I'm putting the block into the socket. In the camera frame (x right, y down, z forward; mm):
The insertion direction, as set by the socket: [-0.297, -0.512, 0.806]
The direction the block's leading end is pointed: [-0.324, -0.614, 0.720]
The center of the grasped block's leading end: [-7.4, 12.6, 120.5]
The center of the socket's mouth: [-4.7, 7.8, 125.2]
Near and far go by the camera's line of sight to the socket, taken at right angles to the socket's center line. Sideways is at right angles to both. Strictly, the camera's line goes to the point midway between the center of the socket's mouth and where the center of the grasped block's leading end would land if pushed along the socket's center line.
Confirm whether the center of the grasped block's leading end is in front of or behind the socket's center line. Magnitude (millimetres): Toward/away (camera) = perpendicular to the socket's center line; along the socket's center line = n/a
0 mm
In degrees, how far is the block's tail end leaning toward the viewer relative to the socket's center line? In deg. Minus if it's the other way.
-8
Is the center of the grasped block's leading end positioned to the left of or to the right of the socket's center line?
Left
